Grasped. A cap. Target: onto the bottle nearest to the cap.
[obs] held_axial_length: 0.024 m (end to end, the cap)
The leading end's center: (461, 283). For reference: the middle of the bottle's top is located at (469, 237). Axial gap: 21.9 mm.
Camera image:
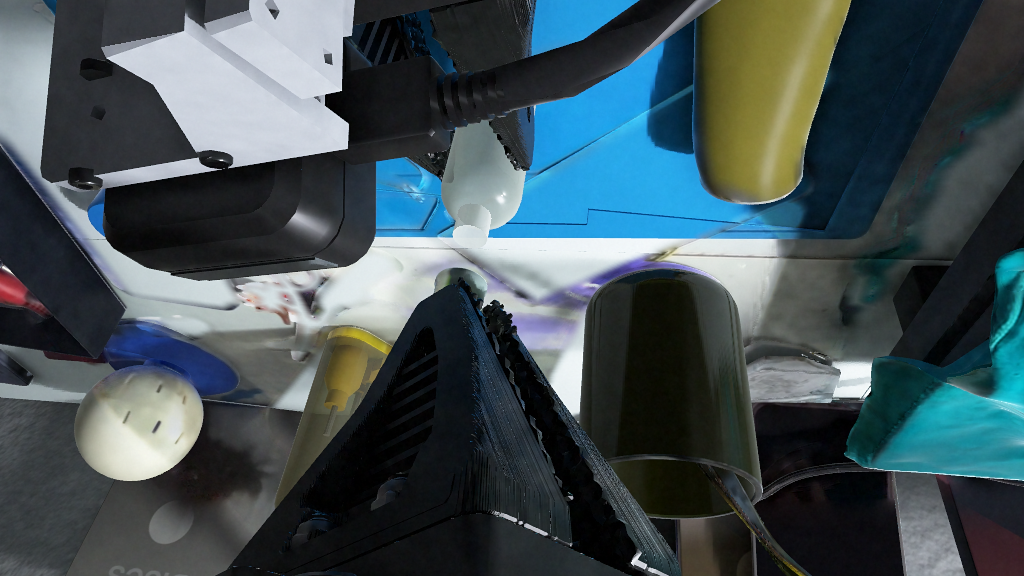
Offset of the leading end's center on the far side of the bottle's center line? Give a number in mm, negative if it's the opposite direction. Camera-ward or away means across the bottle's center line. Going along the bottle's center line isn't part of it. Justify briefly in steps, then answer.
Leading end at (461, 283), bottle at (469, 237)
Gap along the axis ≈ 21.9 mm
Pushed straight on, it lands at (473, 226)
Its miss has a component of 11.6 px to the near side
Scale that way ≈ 2.15 px/mm
Offset = 11.6 / 2.15 = 5.4 mm
Final answer: -5.4
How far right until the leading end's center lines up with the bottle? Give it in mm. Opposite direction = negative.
-0.4
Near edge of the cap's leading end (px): (464, 268)
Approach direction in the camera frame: [0.12, -0.80, 0.59]
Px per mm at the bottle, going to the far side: 2.1
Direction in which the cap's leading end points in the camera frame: [0.12, -0.80, 0.59]
